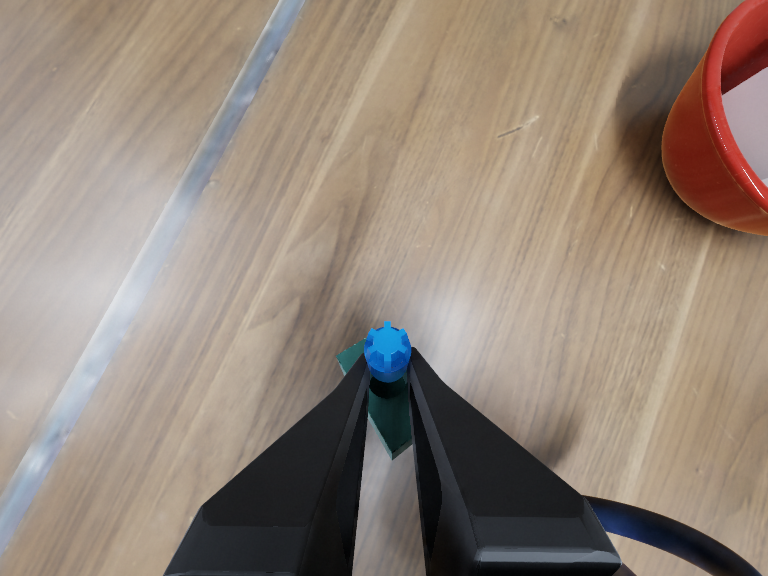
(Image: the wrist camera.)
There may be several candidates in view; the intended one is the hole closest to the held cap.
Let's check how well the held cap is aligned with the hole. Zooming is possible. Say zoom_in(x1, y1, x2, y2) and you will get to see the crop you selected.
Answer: zoom_in(340, 300, 450, 410)
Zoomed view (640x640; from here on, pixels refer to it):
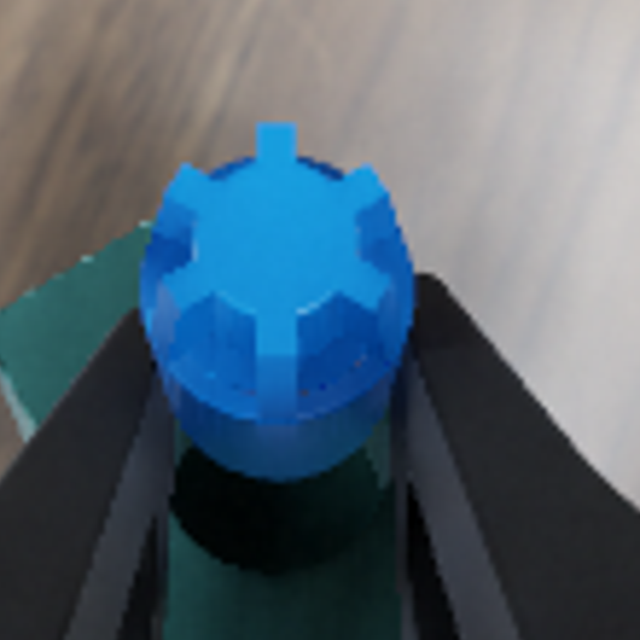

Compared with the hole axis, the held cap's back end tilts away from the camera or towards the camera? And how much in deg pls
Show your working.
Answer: Leading end at (278, 360)
20 mm back along its center line: (277, 279)
If it were straight, that would be at (274, 245)
The difference has a component of 32.8 px towards the camera
At about 14.01 px/mm, that's 32.8 / 14.01 = 2.3 mm
Its back end leans asin(2.3 / 20) = 7° that way, so its leading end points away from the camera
Answer: 7 deg towards

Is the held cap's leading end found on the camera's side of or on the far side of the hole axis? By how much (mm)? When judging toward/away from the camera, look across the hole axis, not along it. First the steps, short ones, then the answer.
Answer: Leading end at (278, 360), hole at (273, 450)
Gap along the axis ≈ 12.9 mm
Pushed straight in, it lands at (280, 419)
Its miss has a component of 30.2 px away from the camera
Scale that way ≈ 11.94 px/mm
Offset = 30.2 / 11.94 = 2.5 mm
Answer: 2.5 mm to the far side

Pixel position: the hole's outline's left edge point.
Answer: (156, 454)

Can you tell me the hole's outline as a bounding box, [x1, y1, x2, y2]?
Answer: [156, 337, 390, 573]

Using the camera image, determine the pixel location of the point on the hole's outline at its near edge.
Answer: (277, 573)

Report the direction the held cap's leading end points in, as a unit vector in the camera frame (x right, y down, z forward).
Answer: [0.02, 0.52, 0.86]

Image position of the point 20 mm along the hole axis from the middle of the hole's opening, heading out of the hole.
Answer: (269, 357)

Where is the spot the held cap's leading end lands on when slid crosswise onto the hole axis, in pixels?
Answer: (270, 393)

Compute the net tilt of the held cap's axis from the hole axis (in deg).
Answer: 7
